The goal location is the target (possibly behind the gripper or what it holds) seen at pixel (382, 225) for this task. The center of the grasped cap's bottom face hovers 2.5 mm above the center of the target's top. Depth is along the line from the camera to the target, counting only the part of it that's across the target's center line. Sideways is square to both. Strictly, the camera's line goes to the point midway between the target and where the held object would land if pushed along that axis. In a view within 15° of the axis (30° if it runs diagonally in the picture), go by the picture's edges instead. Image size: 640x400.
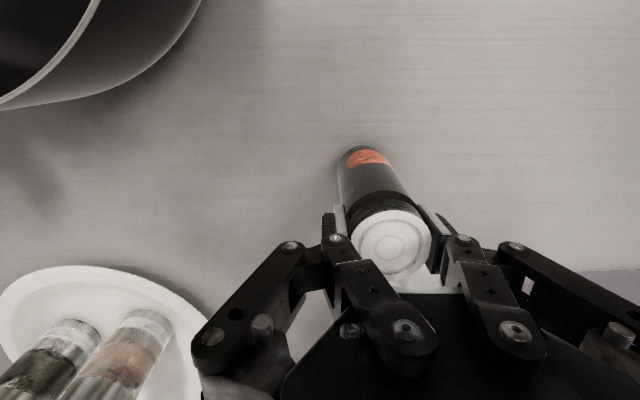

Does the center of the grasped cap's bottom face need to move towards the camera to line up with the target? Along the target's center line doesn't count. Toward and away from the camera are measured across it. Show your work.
Leading end at (384, 234), target at (382, 225)
Gap along the axis ≈ 2.5 mm
Pushed straight on, it lands at (383, 231)
Its miss has a component of 5.8 px away from the camera
Scale that way ≈ 1.64 px/mm
Offset = 5.8 / 1.64 = 3.5 mm
Final answer: yes
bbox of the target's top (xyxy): [343, 190, 421, 257]
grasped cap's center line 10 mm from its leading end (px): (388, 245)
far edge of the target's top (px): (392, 255)
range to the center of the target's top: 15.6 cm
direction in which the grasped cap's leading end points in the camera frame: [0.00, -0.43, 0.91]
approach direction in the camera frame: [0.01, -0.43, 0.91]
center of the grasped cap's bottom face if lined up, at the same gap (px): (383, 228)
